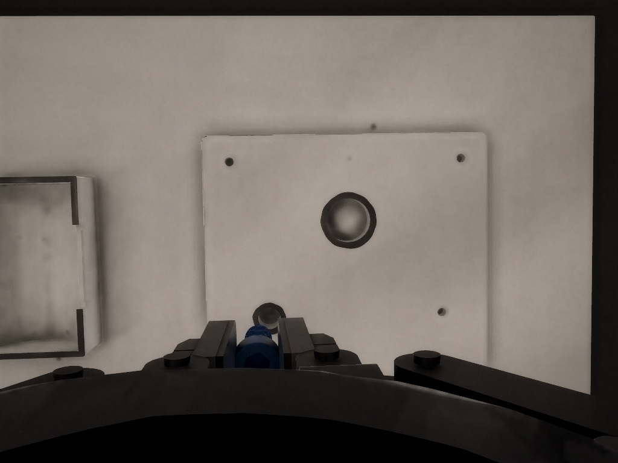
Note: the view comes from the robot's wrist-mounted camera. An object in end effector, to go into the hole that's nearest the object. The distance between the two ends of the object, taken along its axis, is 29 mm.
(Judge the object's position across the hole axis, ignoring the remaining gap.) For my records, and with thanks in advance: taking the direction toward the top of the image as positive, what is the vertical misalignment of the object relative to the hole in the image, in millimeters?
+5 mm
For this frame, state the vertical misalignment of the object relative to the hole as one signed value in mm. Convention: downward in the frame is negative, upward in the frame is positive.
+5 mm
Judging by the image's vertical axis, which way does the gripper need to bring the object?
Down
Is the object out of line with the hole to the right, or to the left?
left
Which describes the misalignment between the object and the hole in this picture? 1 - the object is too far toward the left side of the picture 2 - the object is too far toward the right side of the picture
1
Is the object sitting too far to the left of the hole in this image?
Yes
